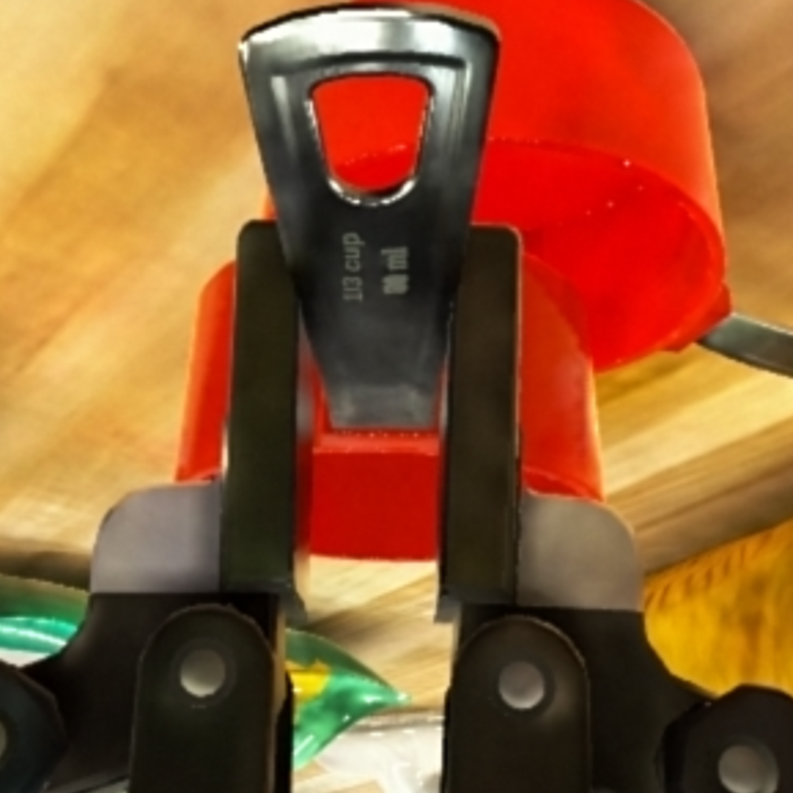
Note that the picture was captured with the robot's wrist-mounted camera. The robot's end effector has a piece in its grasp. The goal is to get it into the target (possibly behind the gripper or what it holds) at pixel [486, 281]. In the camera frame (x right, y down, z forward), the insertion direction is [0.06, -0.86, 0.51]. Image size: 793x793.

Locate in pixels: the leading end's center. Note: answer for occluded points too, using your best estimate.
(390, 309)
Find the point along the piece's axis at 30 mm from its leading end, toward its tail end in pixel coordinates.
(385, 497)
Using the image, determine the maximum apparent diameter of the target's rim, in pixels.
446 px
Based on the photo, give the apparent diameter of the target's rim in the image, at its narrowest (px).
235 px
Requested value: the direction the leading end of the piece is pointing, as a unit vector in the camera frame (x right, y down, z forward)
[0.03, -0.91, 0.41]
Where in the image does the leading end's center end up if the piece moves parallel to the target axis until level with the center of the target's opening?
(392, 278)
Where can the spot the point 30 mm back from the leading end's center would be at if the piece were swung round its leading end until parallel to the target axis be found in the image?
(380, 489)
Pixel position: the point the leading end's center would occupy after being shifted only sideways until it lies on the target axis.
(485, 312)
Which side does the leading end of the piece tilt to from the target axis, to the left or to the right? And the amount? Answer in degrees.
left, 1°
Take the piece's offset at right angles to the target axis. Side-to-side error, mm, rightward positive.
-14.7 mm
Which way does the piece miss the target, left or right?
left
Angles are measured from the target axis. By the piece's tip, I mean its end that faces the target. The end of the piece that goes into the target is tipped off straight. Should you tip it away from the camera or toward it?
away
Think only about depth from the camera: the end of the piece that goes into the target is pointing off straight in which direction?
Toward the camera
